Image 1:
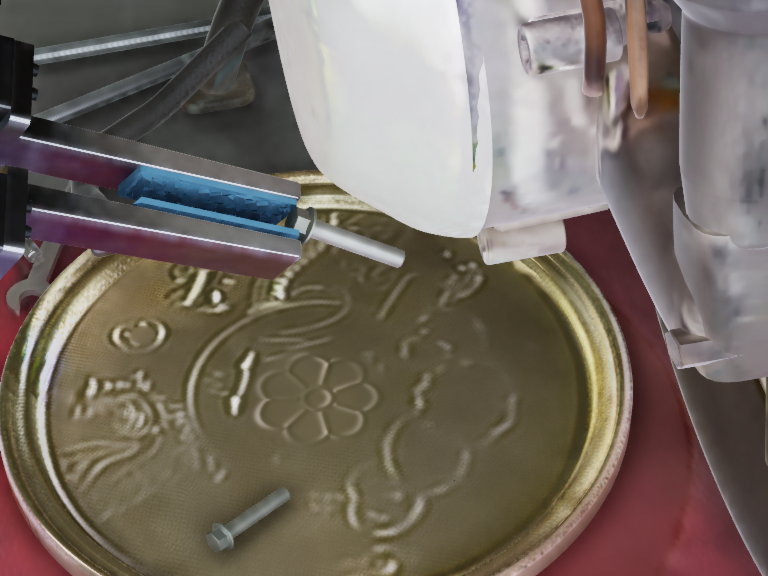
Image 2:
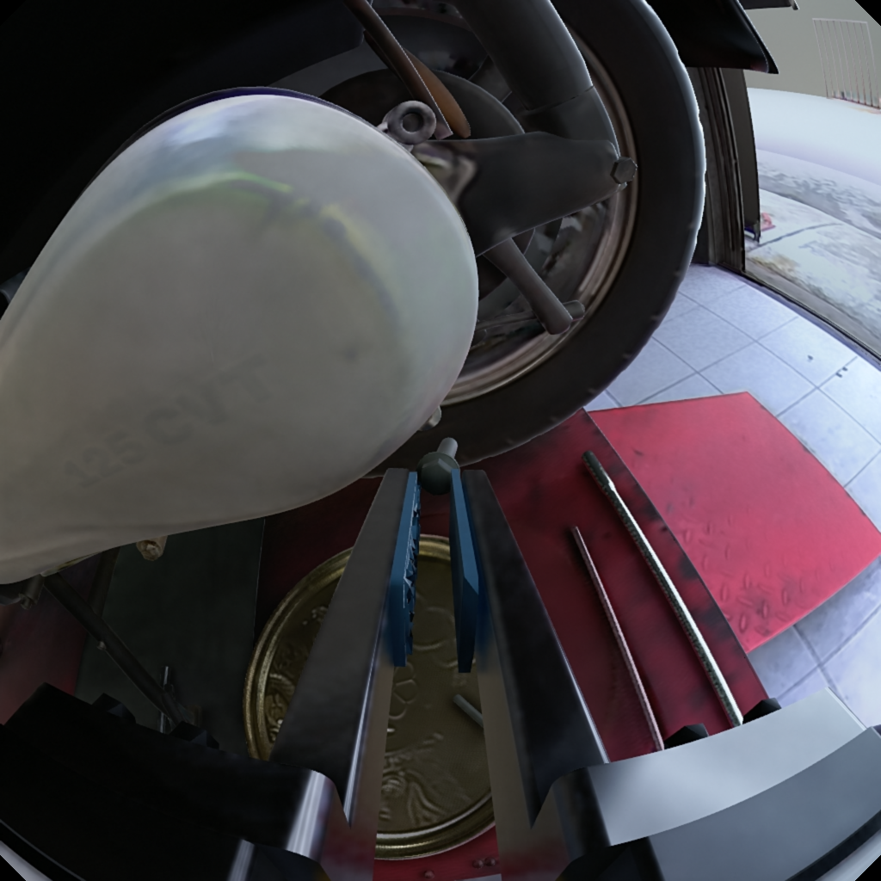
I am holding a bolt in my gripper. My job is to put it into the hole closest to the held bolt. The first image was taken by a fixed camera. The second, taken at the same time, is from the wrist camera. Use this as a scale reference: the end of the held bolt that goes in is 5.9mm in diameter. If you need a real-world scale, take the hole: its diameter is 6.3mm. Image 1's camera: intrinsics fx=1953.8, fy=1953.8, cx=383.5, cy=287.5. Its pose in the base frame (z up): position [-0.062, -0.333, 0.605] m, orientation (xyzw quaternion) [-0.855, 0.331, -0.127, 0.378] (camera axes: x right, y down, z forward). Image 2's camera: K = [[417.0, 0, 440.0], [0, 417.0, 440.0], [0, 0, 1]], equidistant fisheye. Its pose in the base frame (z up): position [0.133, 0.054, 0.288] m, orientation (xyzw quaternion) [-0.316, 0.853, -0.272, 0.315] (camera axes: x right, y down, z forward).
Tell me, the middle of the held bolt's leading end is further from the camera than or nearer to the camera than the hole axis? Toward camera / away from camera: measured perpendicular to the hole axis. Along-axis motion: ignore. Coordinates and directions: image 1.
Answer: nearer

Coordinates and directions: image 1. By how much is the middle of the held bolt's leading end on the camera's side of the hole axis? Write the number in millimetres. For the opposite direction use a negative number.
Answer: +9

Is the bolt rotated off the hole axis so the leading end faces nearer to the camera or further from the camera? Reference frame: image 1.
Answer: further

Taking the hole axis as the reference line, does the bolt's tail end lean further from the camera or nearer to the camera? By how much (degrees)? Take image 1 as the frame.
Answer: 19.5° nearer

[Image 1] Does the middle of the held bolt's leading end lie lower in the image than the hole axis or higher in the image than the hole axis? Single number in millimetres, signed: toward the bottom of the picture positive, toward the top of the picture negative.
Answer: 0

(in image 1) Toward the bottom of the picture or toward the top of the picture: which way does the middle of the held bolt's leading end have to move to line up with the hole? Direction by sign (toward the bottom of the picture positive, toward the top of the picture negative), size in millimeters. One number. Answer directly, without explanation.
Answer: 0
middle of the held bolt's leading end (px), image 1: [401, 259]
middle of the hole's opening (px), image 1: [482, 242]
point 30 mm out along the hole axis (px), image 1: [392, 259]
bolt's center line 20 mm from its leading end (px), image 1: [346, 240]
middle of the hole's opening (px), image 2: [423, 416]
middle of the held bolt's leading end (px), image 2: [449, 445]
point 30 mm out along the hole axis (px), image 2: [438, 465]
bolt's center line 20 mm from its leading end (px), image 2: [443, 459]
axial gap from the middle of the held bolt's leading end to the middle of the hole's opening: 29 mm
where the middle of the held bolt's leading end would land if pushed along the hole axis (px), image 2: [433, 400]
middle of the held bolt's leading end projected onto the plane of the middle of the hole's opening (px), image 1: [488, 242]

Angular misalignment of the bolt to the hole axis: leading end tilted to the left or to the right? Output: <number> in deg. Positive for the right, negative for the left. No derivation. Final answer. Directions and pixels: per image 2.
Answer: +9.8

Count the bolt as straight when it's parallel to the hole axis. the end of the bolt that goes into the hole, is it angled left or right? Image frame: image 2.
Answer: right
